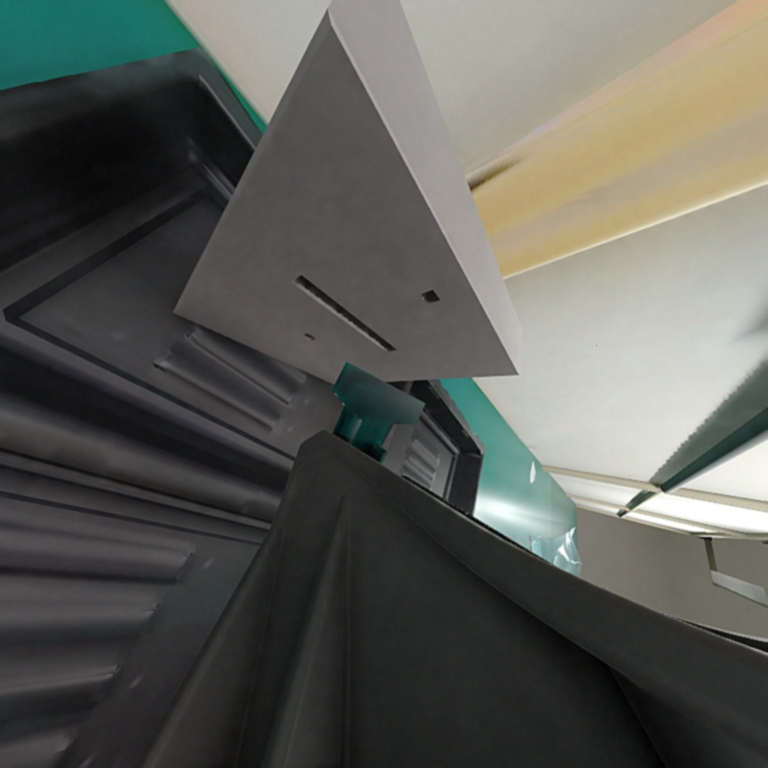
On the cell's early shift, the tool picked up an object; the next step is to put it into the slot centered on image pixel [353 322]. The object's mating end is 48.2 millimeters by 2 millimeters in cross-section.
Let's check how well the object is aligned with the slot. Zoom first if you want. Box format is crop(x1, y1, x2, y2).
crop(220, 200, 520, 500)
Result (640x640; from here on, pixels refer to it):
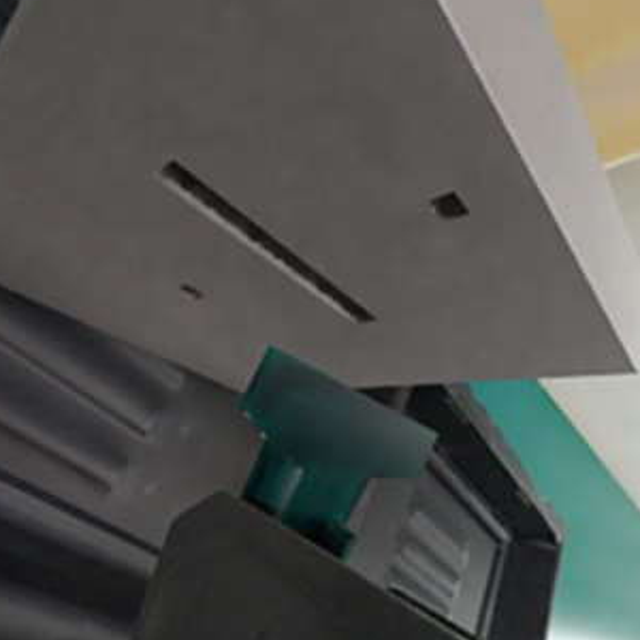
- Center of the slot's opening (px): (284, 260)
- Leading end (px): (367, 392)
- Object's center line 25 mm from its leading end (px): (312, 504)
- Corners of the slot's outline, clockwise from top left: (151, 175), (173, 159), (378, 320), (355, 324)
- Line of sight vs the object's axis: 89.9°
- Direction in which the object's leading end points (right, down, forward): [0.44, -0.90, -0.01]
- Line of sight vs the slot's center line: 60.5°
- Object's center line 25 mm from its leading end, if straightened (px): (340, 519)
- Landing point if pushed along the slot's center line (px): (386, 303)

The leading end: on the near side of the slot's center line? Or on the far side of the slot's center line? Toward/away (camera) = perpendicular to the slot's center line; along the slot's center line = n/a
Far side

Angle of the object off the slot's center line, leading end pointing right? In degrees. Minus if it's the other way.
12.0

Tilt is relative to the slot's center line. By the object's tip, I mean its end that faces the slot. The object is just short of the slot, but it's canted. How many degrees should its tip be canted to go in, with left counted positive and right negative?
+12.0°

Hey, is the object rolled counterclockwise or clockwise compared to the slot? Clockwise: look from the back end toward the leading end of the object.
Counterclockwise

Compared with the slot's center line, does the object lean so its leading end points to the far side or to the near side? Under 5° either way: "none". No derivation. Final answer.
Near side

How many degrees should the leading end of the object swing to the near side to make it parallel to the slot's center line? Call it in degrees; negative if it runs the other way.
-18.3
